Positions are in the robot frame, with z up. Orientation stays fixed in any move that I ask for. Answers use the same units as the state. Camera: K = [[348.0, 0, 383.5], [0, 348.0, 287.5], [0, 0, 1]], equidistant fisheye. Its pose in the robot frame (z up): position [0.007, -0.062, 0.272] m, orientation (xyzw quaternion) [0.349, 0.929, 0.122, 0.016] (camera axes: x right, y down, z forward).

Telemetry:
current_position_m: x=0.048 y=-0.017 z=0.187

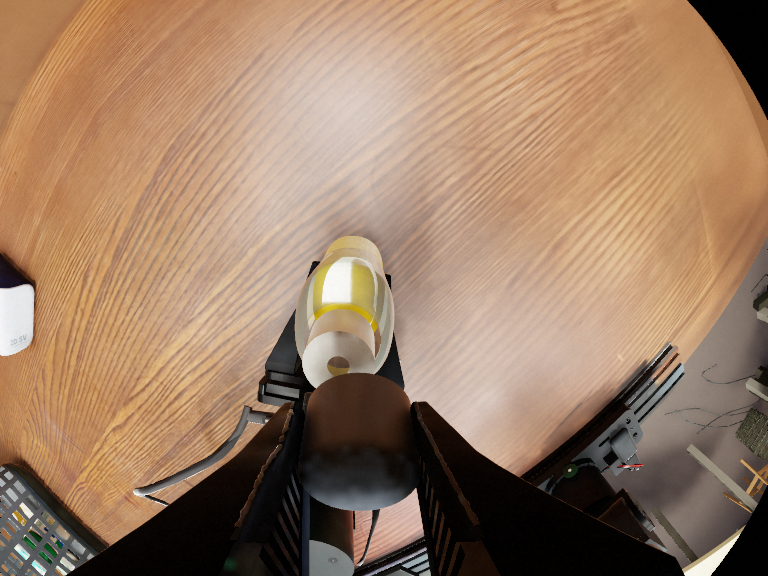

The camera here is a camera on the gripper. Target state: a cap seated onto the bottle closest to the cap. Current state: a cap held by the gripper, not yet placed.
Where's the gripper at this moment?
x=0.048 y=-0.017 z=0.187
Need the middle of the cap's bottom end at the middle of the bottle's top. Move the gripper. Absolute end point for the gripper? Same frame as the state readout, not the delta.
x=0.050 y=-0.026 z=0.166
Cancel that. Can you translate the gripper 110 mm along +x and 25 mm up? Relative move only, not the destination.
x=0.110 y=0.000 z=0.025
